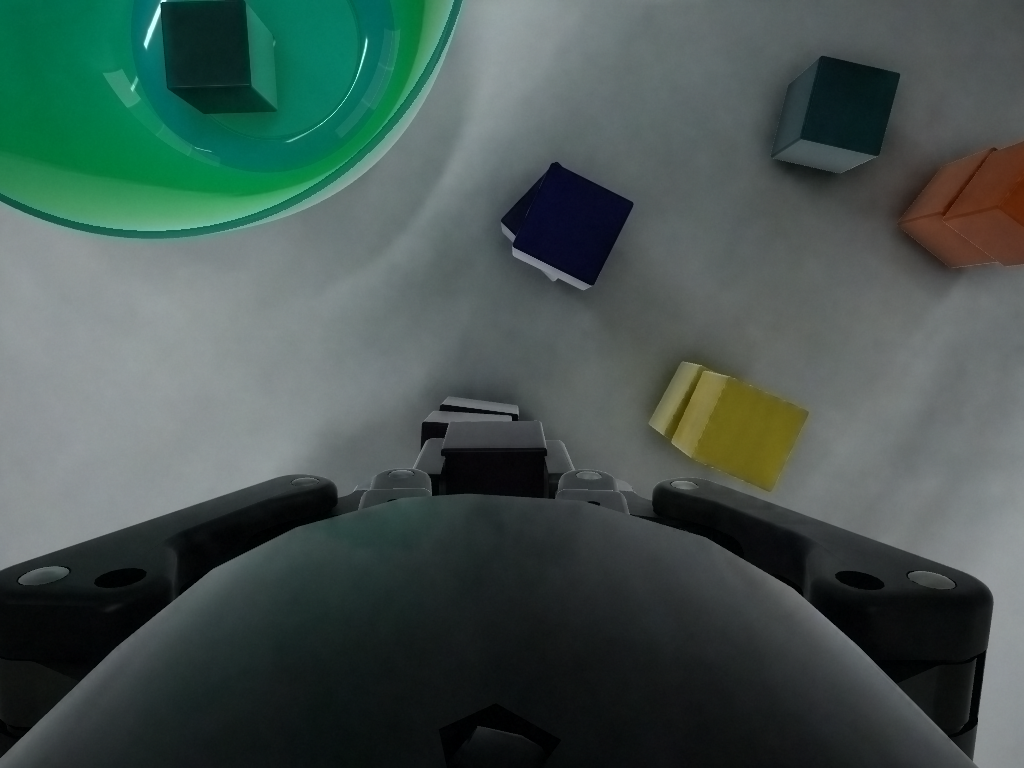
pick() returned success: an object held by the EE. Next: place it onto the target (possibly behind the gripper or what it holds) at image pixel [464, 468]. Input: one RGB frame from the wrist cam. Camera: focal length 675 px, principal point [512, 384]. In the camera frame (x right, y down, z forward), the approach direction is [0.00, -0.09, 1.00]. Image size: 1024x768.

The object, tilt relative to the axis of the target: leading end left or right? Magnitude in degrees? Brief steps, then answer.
Leading end at [495, 464]
20 mm back along its center line: [494, 491]
If it were straight, that would be at [493, 481]
The difference has a component of 1.7 px right
At about 4.01 px/mm, that's 1.7 / 4.01 = 0.4 mm
Its rear end leans asin(0.4 / 20) = 1° that way, so its leading end points left
=> left, 1 deg

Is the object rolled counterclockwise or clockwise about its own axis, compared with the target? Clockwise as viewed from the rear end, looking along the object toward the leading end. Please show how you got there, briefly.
Across its leading end, its midline runs from [449, 464] to [541, 464]
Matched to the target, that would run from [449, 461] to [541, 467]
So it's rolled about 4° counterclockwise
=> counterclockwise

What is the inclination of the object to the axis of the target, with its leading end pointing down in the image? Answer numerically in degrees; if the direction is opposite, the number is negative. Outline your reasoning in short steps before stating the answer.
Leading end at [495, 464]
20 mm back along its center line: [494, 491]
If it were straight, that would be at [493, 481]
The difference has a component of 10.0 px down in the image
At about 3.94 px/mm, that's 10.0 / 3.94 = 2.5 mm
Its rear end leans asin(2.5 / 20) = 7° that way, so its leading end points up in the image
=> -7

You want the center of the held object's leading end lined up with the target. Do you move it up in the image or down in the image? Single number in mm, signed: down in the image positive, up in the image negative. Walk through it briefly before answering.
Leading end at [495, 464], target at [464, 468]
Gap along the axis ≈ 3.4 mm
Pushed straight on, it lands at [495, 462]
Its miss has a component of 6.9 px up in the image
Scale that way ≈ 3.47 px/mm
Offset = 6.9 / 3.47 = 2.0 mm
=> 2.0
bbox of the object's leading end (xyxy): [448, 420, 541, 507]
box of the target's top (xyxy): [416, 421, 512, 516]
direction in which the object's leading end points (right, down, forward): [-0.02, -0.21, 0.98]
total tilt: 7 deg
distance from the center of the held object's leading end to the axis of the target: 9.3 mm
